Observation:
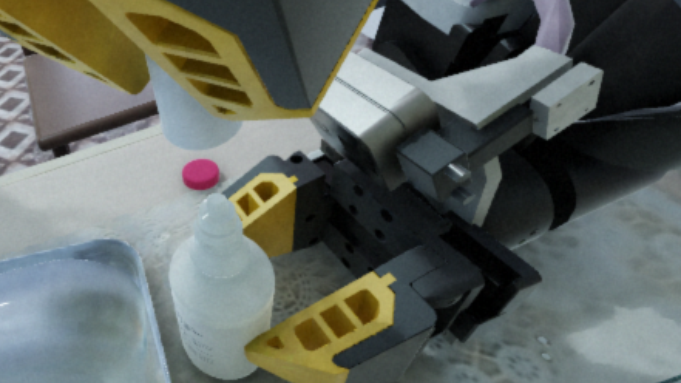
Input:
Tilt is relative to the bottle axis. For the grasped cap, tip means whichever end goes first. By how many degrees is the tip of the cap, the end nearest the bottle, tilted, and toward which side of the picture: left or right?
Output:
5° to the right

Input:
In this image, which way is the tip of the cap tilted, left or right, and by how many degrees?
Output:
Right, 5 degrees

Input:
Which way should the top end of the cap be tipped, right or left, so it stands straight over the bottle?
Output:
It should be tipped right.

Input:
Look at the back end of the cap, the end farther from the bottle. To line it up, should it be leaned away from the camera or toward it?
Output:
Away

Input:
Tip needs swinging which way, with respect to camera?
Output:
Toward the camera.

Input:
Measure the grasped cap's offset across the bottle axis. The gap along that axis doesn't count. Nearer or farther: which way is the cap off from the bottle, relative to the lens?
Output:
Farther

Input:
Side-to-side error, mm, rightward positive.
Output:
-2.9 mm

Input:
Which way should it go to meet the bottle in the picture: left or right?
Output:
Right

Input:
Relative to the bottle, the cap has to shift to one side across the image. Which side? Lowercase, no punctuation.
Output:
right
